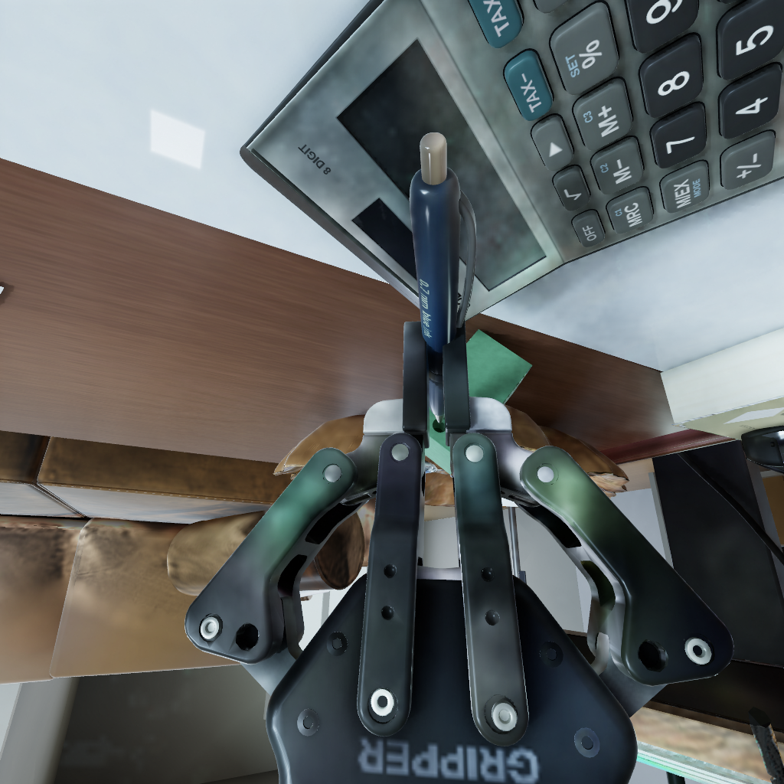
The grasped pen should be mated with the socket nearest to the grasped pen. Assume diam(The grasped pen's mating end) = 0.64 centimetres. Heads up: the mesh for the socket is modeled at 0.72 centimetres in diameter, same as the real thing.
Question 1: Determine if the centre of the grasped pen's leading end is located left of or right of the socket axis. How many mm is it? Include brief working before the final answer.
Leading end at (439, 421), socket at (439, 425)
Gap along the axis ≈ 0.9 mm
Pushed straight in, it lands at (439, 422)
Its miss has a component of 1.2 px left
Scale that way ≈ 2.09 px/mm
Offset = 1.2 / 2.09 = 0.6 mm
=> Left, 0.6 mm

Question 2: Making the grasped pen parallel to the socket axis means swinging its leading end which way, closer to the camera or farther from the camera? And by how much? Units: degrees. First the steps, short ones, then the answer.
Leading end at (439, 421)
50 mm back along its center line: (440, 374)
If it were straight, that would be at (453, 379)
The difference has a component of 1.1 px farther from the camera
At about 2.43 px/mm, that's 1.1 / 2.43 = 0.5 mm
Its tail end leans asin(0.5 / 50) = 1° that way, so its leading end points closer to the camera
=> Farther, 1°

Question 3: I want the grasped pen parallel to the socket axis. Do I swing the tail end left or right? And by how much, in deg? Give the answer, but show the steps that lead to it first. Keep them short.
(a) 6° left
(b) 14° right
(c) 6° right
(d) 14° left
Leading end at (439, 421)
50 mm back along its center line: (440, 374)
If it were straight, that would be at (453, 379)
The difference has a component of 14.4 px left
At about 2.69 px/mm, that's 14.4 / 2.69 = 5.4 mm
Its tail end leans asin(5.4 / 50) = 6° that way, so its leading end points right
=> c

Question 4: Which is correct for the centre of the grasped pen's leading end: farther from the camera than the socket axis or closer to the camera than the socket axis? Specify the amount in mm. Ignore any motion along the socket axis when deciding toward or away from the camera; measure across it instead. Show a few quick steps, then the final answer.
Leading end at (439, 421), socket at (439, 425)
Gap along the axis ≈ 0.9 mm
Pushed straight in, it lands at (439, 422)
Its miss has a component of 2.9 px farther from the camera
Scale that way ≈ 1.97 px/mm
Offset = 2.9 / 1.97 = 1.5 mm
=> Farther, 1.5 mm
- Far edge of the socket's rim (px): (442, 418)
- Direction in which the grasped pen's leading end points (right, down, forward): [0.10, 0.41, 0.90]
